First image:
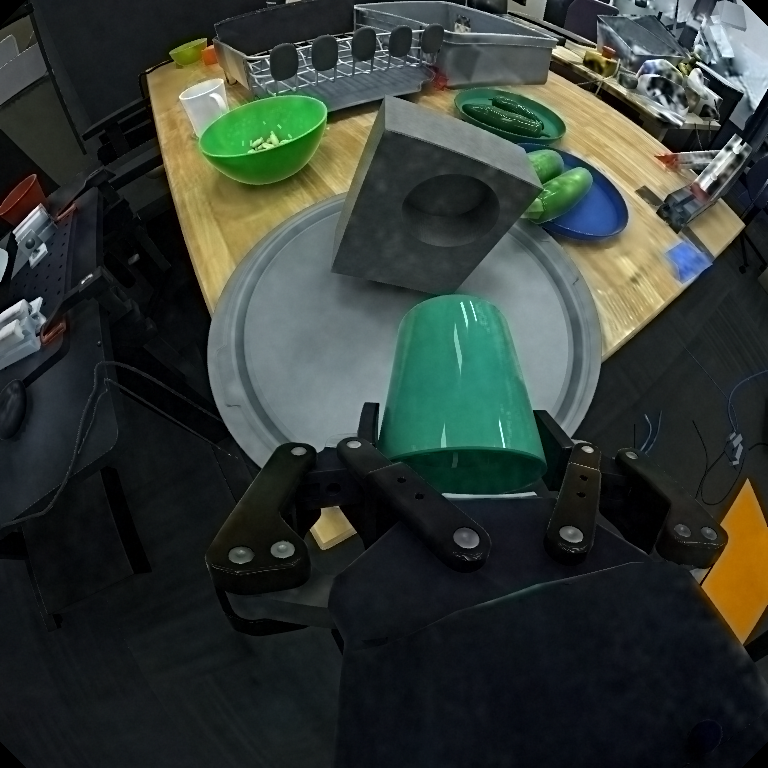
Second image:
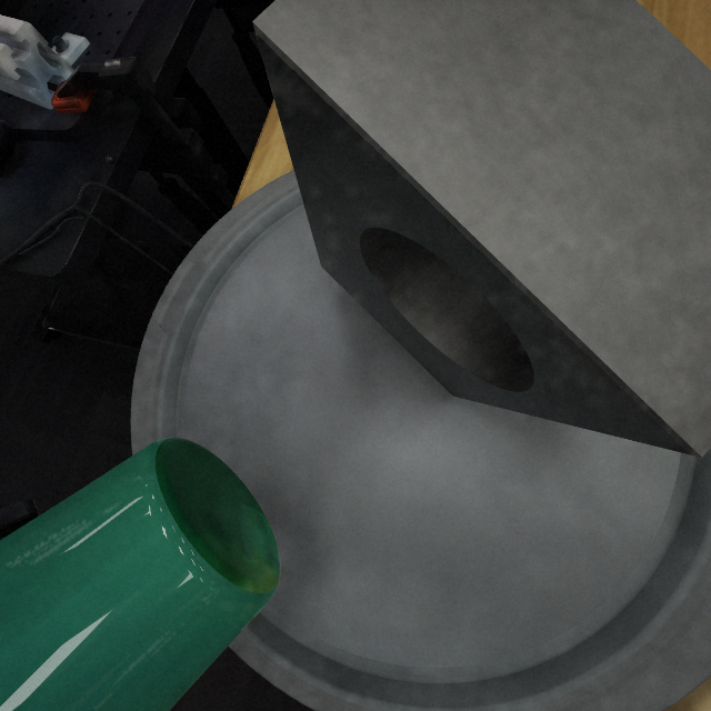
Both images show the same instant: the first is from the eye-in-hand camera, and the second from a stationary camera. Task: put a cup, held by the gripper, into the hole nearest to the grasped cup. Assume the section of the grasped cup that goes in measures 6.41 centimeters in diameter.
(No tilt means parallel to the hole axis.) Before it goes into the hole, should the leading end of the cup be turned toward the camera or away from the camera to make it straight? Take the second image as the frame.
toward
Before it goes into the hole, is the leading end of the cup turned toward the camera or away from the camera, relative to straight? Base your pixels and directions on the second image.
away
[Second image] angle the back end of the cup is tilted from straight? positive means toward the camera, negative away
+6°
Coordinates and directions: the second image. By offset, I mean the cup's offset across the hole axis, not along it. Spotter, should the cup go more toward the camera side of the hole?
Yes
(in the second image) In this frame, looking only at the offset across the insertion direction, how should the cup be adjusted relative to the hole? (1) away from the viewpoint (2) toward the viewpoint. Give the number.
2
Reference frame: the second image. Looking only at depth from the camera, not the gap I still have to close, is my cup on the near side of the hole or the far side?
It's on the far side.
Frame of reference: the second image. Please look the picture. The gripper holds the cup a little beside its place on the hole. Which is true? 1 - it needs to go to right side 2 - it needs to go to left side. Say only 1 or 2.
1
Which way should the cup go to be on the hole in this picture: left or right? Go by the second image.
right
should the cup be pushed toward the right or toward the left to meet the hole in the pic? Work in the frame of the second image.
toward the right
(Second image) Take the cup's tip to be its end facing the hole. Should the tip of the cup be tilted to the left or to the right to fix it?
The tip should be tilted to the left.
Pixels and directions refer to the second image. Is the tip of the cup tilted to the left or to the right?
The tip is tilted to the right.
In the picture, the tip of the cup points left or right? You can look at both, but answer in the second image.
right
